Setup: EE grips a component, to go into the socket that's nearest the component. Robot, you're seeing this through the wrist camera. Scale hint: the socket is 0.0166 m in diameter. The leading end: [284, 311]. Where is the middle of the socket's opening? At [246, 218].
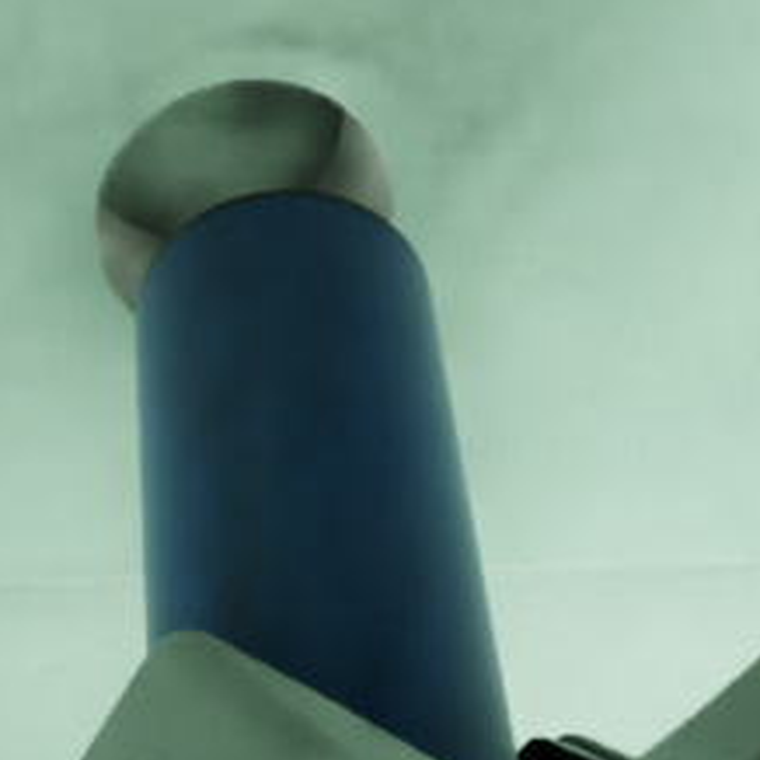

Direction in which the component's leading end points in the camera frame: [-0.14, -0.56, 0.82]
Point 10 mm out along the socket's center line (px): [278, 302]
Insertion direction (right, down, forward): [-0.27, -0.48, 0.83]
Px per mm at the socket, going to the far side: 15.6
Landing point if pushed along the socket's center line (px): [252, 229]
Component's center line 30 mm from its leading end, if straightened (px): [404, 623]
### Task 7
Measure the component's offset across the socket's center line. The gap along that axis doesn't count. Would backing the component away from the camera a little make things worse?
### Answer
Yes
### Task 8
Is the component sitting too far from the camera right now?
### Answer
Yes
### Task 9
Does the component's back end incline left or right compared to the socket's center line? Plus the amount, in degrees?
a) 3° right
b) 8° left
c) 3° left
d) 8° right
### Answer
b
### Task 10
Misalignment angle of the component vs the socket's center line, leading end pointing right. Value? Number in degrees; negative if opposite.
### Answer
8
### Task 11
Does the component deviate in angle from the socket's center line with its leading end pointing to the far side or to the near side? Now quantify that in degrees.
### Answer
Near side, 2°
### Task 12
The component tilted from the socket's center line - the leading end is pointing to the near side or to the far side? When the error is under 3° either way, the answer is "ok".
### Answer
ok
